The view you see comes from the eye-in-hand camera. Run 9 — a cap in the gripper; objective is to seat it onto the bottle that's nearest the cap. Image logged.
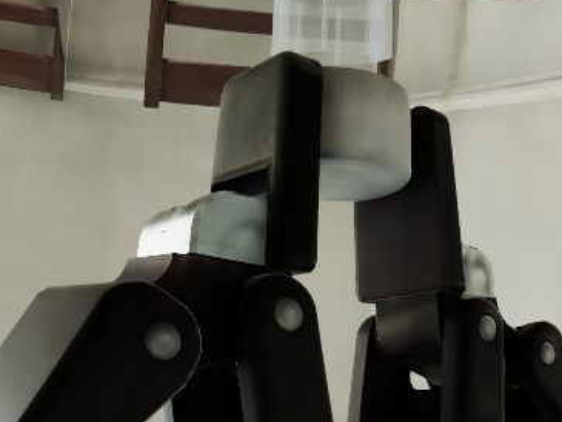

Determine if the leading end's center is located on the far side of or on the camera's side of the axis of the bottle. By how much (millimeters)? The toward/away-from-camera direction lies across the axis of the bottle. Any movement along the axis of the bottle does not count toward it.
Unclear from this view: probably between 13.0 mm to the camera's side and 1.0 mm to the camera's side. A closer look or another angle would help.
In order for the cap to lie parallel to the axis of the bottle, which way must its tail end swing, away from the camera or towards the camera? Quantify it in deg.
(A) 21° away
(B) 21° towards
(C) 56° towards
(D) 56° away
A
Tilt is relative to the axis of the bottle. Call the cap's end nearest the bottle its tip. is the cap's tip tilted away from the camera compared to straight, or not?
yes
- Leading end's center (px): (330, 100)
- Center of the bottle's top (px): (330, 57)
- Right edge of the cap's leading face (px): (409, 101)
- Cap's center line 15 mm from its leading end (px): (329, 173)
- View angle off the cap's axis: 66°
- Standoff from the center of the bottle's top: 9.3 mm
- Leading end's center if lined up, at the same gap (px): (329, 102)
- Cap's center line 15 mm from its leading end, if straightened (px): (329, 177)
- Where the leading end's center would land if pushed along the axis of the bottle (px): (332, 53)
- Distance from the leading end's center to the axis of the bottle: 7.6 mm
